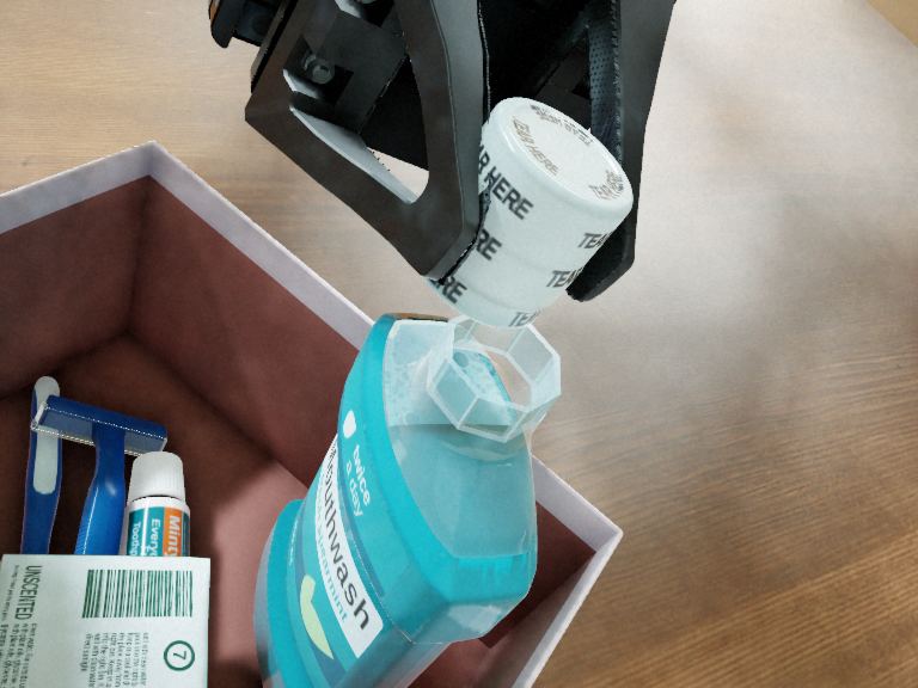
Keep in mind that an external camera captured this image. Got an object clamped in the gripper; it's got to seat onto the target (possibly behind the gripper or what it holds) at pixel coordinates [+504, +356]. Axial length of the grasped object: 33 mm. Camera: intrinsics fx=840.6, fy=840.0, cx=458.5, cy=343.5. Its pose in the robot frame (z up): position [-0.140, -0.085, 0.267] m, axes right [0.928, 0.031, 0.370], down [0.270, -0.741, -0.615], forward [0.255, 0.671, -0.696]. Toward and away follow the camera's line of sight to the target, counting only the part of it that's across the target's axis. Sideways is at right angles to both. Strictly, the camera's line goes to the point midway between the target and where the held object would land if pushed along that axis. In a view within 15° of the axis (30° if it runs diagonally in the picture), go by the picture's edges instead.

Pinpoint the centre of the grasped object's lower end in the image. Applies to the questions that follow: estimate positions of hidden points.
(473, 272)

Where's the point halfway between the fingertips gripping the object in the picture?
(532, 281)

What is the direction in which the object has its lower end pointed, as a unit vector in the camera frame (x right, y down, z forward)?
[-0.52, 0.62, 0.59]

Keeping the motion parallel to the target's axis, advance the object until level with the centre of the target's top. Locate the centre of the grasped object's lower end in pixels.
(461, 292)

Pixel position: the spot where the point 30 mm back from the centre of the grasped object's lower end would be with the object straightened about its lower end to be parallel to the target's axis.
(537, 158)

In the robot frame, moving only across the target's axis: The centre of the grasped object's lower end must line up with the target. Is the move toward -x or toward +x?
+x

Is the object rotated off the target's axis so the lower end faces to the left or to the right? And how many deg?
Left, 7 degrees

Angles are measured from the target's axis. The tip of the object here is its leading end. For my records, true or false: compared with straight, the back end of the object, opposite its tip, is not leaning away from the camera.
False

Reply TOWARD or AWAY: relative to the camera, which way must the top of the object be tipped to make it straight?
TOWARD

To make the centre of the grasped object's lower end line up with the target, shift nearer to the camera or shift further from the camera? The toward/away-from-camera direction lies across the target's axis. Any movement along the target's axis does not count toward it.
Nearer

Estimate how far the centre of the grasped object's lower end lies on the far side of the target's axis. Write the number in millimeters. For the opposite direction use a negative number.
+9.8

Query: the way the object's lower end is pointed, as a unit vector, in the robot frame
[-0.17, -0.08, -0.98]

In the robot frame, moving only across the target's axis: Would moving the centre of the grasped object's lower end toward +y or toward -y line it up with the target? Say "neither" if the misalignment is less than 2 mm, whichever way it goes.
-y

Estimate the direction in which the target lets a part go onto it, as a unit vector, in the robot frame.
[0.00, 0.00, -1.00]

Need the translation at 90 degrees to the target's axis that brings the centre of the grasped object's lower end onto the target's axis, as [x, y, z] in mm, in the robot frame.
[9.7, -14.5, 0.0]
